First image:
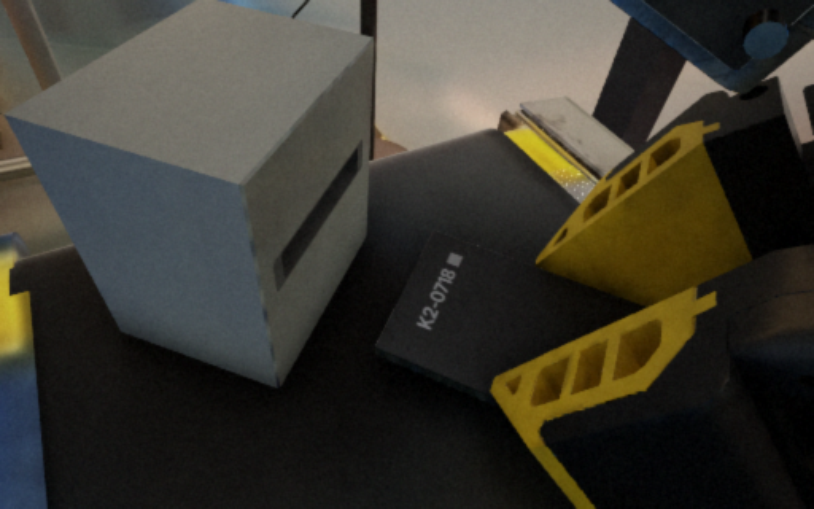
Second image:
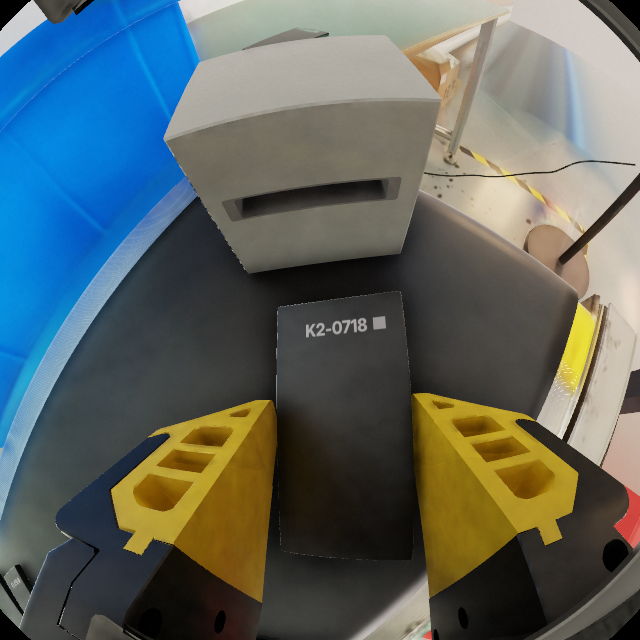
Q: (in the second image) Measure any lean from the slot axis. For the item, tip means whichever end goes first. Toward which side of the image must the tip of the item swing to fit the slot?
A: Left
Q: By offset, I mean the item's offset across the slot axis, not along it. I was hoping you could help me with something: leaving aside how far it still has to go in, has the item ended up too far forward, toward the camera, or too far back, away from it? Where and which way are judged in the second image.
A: back
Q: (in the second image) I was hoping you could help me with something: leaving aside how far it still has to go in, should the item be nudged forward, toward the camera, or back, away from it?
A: forward
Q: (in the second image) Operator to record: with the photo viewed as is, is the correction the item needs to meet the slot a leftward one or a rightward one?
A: Leftward
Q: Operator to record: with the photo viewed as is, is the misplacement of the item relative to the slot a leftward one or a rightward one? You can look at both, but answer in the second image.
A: Rightward
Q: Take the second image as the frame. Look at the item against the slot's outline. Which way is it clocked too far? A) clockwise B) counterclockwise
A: B
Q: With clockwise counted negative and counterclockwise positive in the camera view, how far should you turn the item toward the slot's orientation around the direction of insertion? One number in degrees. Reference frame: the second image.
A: -12.8°
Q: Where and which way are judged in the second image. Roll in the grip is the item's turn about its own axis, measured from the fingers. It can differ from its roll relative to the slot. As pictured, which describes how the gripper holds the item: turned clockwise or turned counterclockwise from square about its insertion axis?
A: It's held turned counterclockwise from square.
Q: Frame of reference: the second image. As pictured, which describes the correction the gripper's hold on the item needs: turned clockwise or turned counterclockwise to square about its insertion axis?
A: It needs to be turned clockwise.
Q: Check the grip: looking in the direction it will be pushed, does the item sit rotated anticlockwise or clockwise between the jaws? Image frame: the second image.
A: It sits rotated anticlockwise between the jaws.
